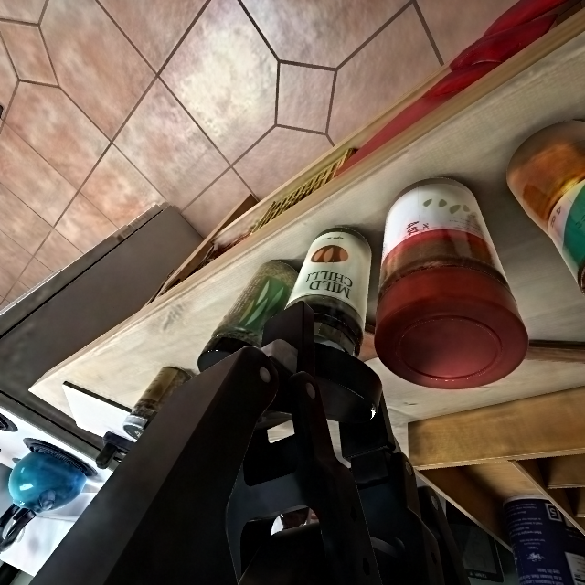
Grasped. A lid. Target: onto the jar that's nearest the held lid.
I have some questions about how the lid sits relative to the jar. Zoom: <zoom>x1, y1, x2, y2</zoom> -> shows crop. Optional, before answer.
<zoom>260, 240, 470, 450</zoom>
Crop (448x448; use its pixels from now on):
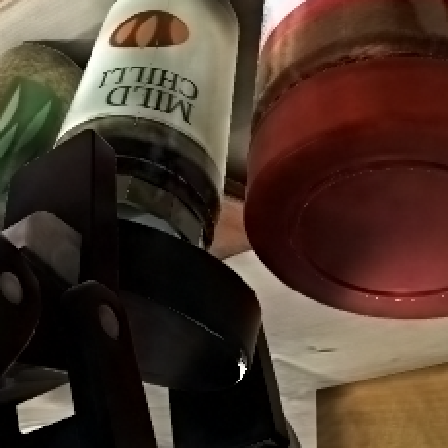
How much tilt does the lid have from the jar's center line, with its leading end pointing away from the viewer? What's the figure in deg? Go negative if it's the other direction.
-12
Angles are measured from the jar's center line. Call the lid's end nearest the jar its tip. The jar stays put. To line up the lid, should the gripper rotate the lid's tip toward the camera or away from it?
Rotate the tip 12° away from the camera.
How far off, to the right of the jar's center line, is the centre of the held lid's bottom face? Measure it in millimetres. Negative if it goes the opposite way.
+6.2
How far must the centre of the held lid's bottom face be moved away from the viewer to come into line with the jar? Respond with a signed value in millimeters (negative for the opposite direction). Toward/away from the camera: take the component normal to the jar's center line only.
+22.7
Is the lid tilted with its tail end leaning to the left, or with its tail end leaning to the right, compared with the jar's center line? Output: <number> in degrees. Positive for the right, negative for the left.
-5
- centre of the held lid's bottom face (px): [137, 282]
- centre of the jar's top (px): [114, 257]
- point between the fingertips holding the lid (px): [140, 225]
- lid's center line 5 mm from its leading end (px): [130, 304]
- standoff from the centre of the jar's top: 21.8 mm
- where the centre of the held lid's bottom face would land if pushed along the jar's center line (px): [154, 203]
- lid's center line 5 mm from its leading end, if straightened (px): [133, 302]
